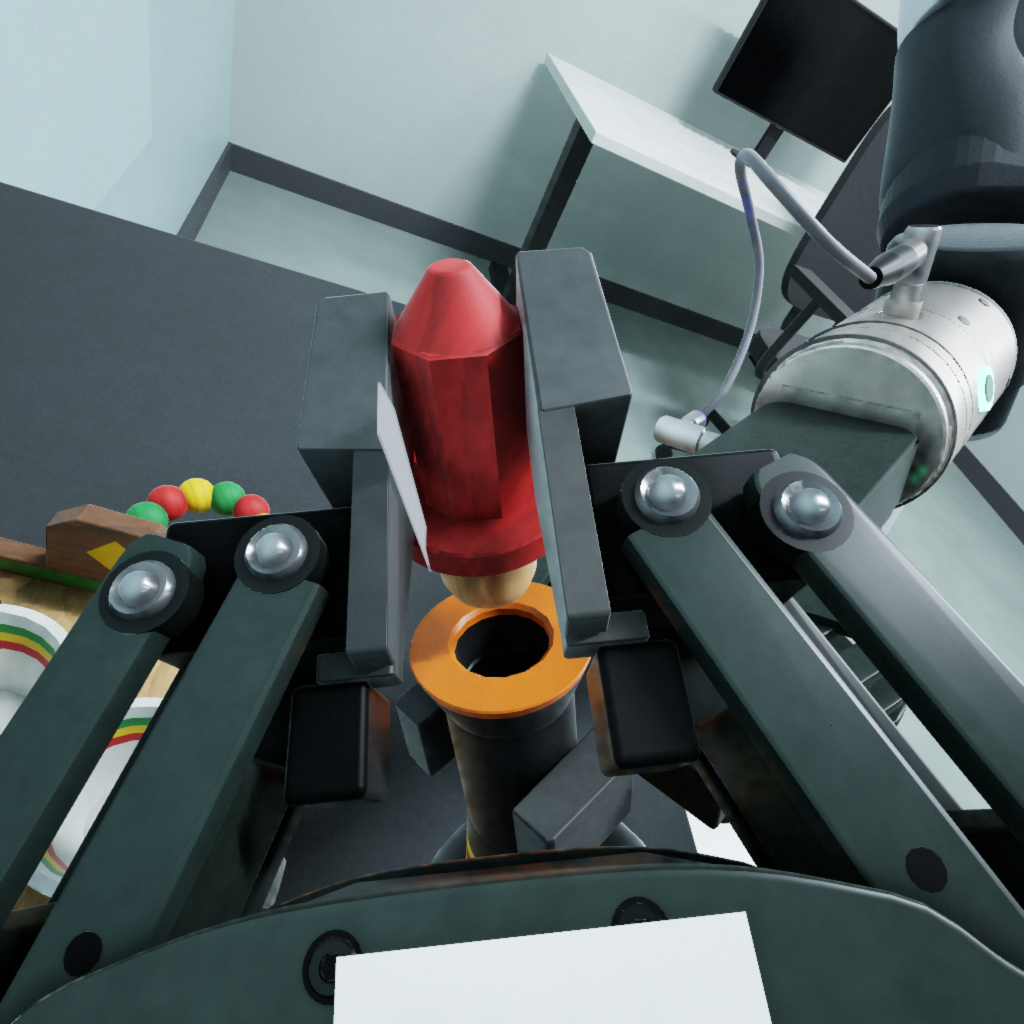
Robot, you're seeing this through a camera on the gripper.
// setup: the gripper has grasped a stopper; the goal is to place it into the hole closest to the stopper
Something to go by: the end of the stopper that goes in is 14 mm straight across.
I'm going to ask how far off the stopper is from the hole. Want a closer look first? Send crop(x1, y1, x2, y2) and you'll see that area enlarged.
crop(300, 330, 850, 880)
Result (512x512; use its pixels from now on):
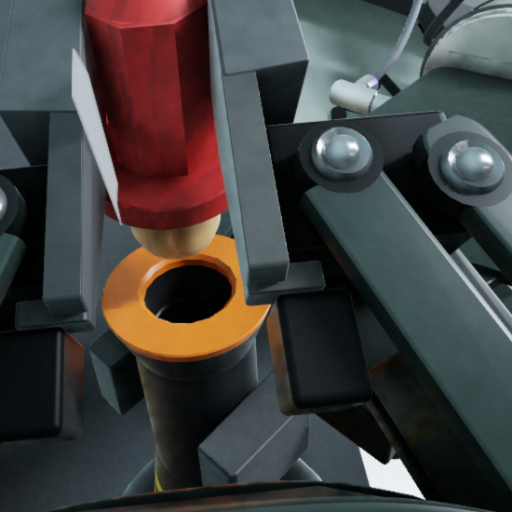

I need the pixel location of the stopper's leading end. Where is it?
(176, 228)

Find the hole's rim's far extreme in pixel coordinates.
(182, 256)

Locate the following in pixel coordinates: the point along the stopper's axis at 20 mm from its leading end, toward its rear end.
(164, 132)

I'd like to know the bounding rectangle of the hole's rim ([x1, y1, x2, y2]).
[141, 255, 232, 320]

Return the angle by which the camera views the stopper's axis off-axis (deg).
40 degrees

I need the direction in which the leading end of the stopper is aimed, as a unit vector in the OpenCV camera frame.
[0.06, 0.71, 0.70]

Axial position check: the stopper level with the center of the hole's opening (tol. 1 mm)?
no

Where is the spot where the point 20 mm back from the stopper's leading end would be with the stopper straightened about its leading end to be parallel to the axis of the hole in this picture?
(160, 114)

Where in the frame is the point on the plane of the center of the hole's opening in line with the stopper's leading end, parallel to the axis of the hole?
(182, 270)

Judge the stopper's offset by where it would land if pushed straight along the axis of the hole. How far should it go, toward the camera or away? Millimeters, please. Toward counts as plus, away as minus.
+3.8 mm

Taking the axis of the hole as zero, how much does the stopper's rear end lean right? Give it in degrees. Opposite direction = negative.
1

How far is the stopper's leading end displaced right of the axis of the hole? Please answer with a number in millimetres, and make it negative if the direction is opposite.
-0.3

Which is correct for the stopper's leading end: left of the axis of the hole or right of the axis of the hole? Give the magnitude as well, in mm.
left, 0.3 mm

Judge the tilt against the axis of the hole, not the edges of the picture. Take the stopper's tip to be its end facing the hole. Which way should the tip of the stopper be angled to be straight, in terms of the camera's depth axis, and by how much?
Toward the camera, 13°

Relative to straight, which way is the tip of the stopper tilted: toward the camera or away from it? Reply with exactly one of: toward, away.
away
